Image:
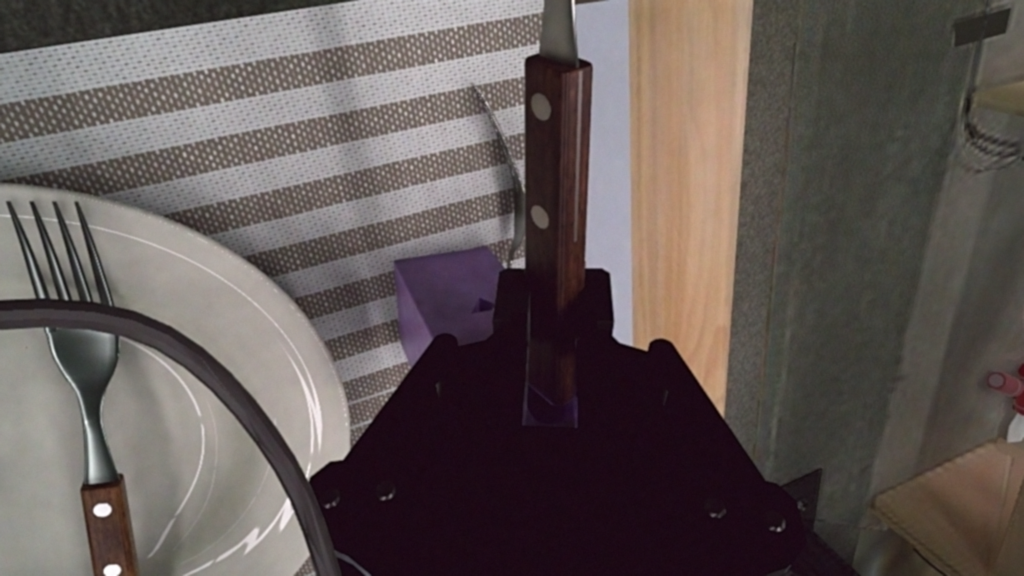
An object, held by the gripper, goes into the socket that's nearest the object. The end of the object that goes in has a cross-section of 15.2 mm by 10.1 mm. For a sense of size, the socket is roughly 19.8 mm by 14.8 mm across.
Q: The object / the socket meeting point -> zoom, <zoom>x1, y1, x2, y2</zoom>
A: <zoom>390, 130, 700, 440</zoom>
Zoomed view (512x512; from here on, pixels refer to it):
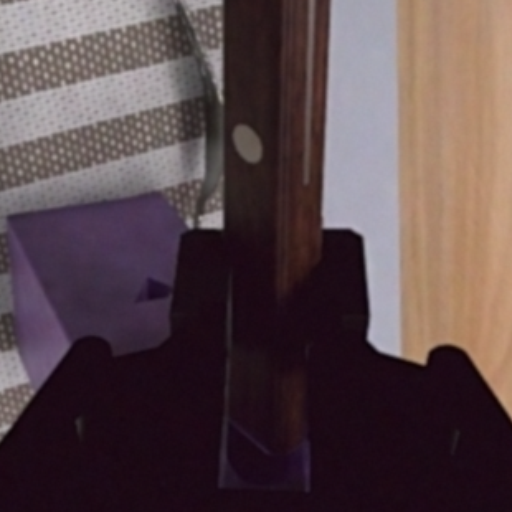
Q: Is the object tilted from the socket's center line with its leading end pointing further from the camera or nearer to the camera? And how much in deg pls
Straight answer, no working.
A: 10.6 degrees further
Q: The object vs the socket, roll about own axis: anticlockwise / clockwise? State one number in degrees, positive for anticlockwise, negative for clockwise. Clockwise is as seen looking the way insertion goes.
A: +19.4
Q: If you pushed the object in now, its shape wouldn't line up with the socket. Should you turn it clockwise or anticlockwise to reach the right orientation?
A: Turn it clockwise.
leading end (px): (267, 431)
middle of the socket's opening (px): (265, 447)
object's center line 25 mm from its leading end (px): (269, 320)
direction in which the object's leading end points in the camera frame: [0.02, 0.80, 0.60]
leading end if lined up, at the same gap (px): (265, 430)
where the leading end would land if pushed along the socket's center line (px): (266, 448)
